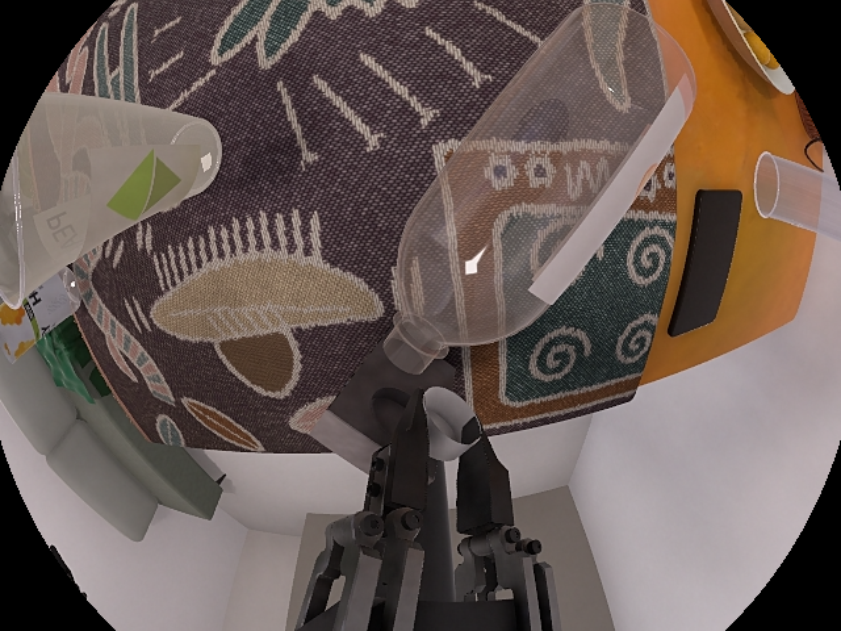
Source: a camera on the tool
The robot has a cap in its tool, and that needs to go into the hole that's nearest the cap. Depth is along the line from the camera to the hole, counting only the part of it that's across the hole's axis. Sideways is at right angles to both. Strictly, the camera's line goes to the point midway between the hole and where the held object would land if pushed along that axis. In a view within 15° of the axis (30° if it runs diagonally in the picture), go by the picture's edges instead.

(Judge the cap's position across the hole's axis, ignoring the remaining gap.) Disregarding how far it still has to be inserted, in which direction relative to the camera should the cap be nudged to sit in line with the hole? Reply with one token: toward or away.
away
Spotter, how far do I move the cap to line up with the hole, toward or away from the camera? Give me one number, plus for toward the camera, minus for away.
-2.1 mm
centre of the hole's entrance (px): (402, 415)
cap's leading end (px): (433, 433)
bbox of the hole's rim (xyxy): [371, 387, 431, 445]
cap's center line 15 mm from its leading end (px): (453, 415)
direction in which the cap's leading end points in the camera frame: [-0.57, 0.73, 0.36]
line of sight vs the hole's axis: 51°
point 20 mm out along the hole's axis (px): (426, 390)
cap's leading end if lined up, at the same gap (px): (410, 407)
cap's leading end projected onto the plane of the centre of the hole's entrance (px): (424, 441)
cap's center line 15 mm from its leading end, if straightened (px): (453, 415)
